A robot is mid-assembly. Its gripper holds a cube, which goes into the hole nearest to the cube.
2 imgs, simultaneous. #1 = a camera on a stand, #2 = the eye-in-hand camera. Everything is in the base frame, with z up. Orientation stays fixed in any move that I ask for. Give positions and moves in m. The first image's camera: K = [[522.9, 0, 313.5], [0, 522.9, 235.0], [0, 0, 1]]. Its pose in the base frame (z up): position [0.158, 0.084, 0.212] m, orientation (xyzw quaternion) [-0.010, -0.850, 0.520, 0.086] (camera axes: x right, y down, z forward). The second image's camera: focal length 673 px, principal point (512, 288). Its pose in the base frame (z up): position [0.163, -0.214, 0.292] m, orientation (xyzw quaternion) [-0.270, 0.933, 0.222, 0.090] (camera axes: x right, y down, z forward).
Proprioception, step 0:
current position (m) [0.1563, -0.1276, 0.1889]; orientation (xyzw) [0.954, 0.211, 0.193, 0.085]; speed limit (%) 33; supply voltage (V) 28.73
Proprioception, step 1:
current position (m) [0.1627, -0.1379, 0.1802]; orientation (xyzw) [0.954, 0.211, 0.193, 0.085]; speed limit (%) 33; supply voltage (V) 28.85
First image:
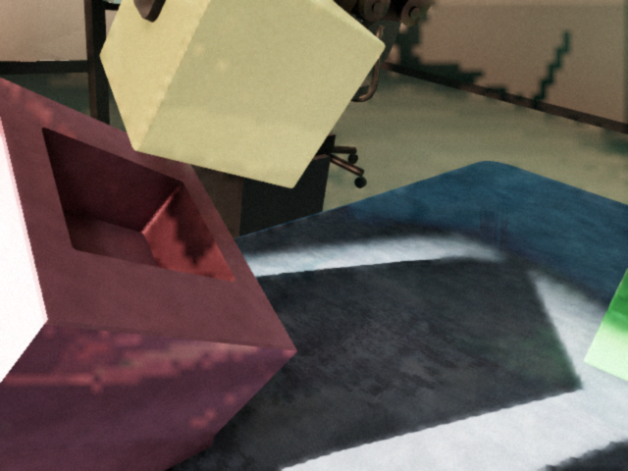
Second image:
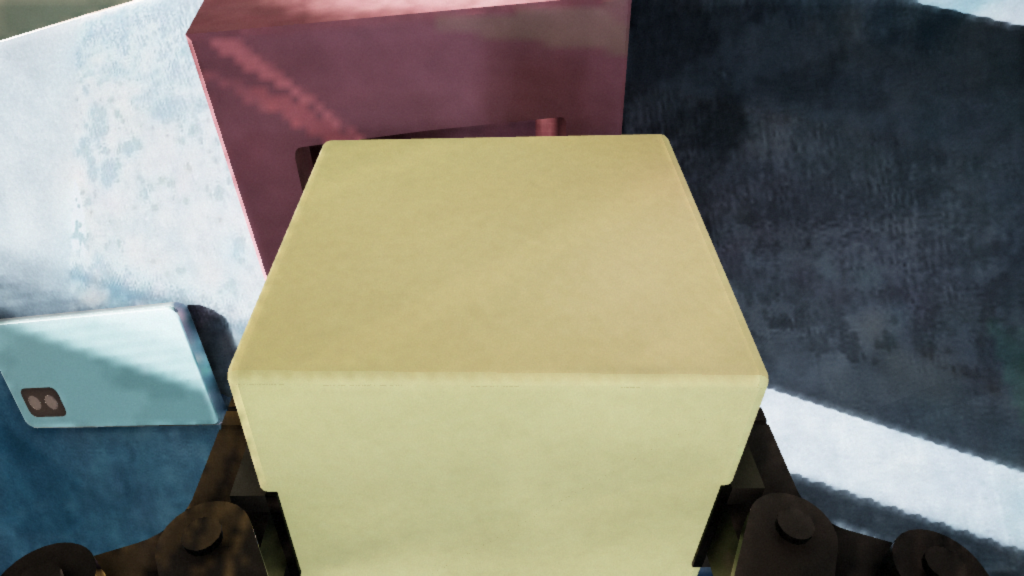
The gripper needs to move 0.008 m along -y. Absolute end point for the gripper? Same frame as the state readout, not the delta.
[0.1627, -0.1459, 0.1802]
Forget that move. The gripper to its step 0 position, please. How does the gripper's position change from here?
[-0.0064, 0.0103, 0.0087]
